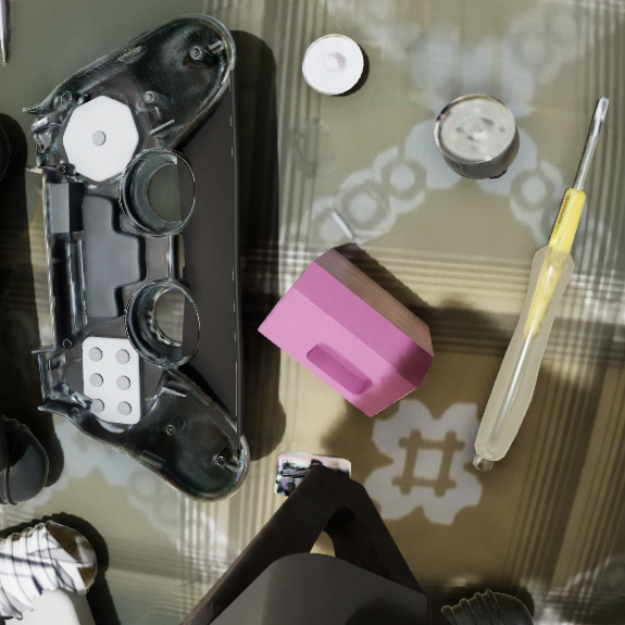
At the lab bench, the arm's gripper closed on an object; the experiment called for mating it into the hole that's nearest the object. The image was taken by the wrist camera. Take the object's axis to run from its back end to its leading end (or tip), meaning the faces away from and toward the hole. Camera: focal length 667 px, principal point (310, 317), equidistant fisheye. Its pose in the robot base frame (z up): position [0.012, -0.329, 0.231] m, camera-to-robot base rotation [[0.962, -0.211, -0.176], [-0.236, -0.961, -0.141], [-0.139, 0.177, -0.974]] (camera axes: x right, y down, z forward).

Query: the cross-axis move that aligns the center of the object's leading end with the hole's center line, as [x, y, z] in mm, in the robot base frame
[-6.2, 4.4, -1.4]

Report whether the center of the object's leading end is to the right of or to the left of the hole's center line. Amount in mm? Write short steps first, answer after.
Leading end at (313, 465), hole at (339, 369)
Gap along the axis ≈ 30.9 mm
Pushed straight in, it lands at (363, 380)
Its miss has a component of 26.4 px to the right
Scale that way ≈ 3.48 px/mm
Offset = 26.4 / 3.48 = 7.6 mm
Final answer: Right, 7.6 mm

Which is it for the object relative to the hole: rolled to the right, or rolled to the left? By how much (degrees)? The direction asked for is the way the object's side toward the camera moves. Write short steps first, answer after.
Across its leading end, its midline runs from (276, 461) to (348, 468)
Matched to the hole, that would run from (280, 453) to (344, 475)
So it's rolled about 21° to the left
Final answer: Left, 21 deg

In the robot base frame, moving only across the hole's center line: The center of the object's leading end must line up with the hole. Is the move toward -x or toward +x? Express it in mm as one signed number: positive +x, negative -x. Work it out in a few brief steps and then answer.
Move to the right ≈ -7.6 mm, along [0.73, -0.68, 0.07]
Move away from the viewer ≈ 1.4 mm, along [-0.48, -0.58, -0.66]
x: -7.6 × 0.73 + 1.4 × -0.48 = -6.2 mm
Final answer: -6.2

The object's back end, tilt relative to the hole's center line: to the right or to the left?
Right

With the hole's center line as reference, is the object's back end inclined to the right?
Yes

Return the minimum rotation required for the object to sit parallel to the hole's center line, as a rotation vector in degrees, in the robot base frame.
[-1, -23, -14]

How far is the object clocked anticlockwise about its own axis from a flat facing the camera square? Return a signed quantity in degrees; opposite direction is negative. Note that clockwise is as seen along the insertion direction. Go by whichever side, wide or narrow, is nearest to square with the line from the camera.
-7

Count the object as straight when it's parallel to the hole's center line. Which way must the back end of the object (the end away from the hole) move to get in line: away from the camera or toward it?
Away from the camera

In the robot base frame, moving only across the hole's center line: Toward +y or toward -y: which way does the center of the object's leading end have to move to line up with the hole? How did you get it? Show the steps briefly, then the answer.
Move to the right ≈ -7.6 mm, along [0.73, -0.68, 0.07]
Move away from the viewer ≈ 1.4 mm, along [-0.48, -0.58, -0.66]
y: -7.6 × -0.68 + 1.4 × -0.58 = 4.4 mm
Final answer: +y

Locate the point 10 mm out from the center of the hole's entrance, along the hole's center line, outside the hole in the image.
(323, 394)

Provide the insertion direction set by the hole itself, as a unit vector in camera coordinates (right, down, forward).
[0.47, -0.67, 0.58]

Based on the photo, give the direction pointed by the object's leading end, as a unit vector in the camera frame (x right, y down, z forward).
[0.03, -0.67, 0.74]

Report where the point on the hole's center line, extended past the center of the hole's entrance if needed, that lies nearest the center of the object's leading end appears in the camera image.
(287, 452)
